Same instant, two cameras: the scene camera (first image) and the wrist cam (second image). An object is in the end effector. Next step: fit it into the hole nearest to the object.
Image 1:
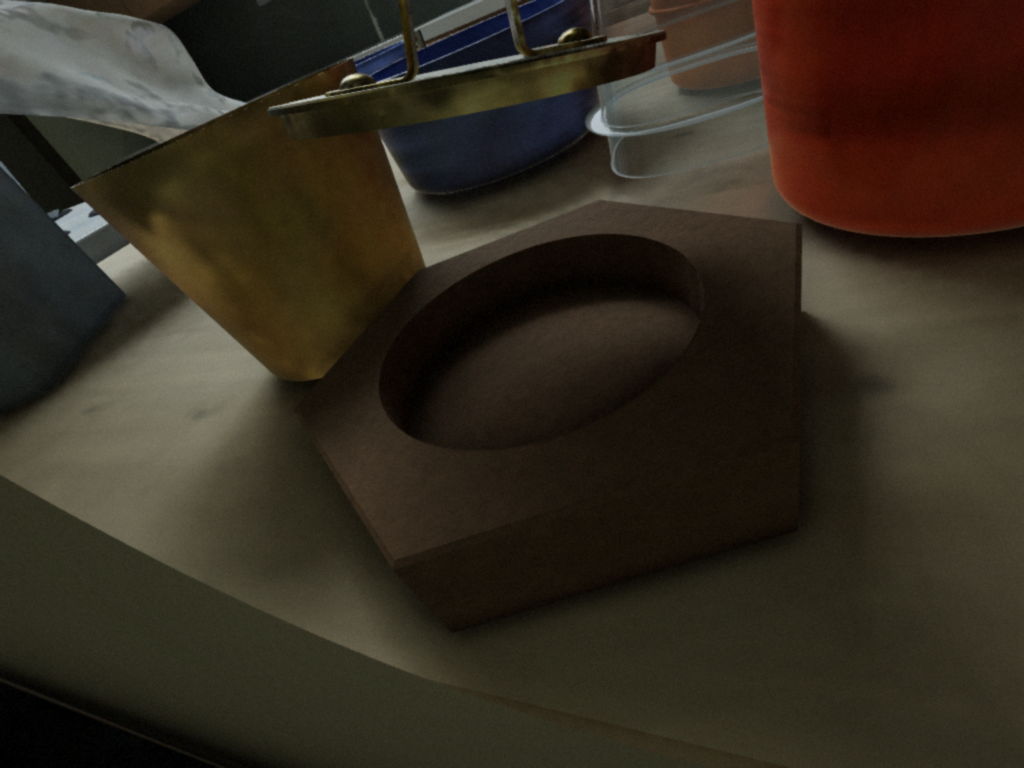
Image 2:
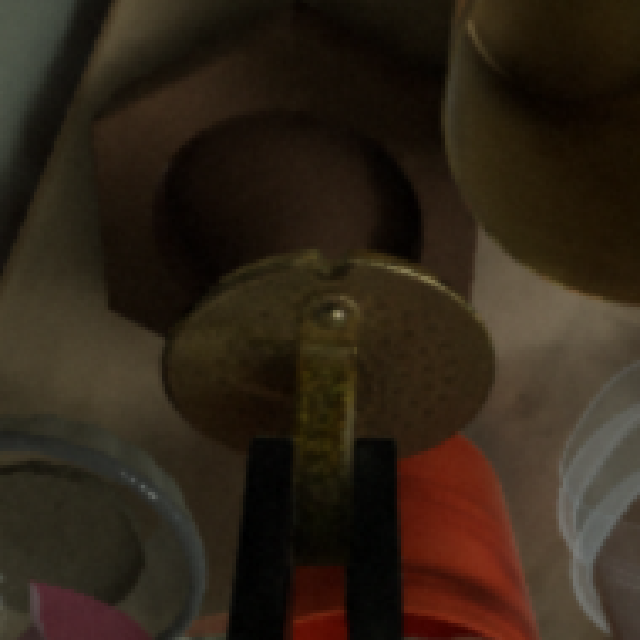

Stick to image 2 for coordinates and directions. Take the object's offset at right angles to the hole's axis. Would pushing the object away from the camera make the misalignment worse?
Yes
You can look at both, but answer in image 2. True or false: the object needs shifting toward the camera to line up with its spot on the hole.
True
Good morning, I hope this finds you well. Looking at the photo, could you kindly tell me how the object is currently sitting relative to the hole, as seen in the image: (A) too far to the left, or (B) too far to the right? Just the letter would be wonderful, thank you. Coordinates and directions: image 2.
B
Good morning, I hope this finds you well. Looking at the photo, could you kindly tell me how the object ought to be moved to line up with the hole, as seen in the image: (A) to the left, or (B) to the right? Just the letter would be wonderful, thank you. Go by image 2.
A
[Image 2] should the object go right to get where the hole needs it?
no
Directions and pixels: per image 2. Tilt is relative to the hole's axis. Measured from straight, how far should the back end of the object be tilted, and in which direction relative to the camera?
10°, toward the camera
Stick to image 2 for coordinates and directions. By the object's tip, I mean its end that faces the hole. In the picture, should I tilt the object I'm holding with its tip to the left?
No
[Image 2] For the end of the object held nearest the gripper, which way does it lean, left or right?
right
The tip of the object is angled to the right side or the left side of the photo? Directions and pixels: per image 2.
It is angled to the left side.
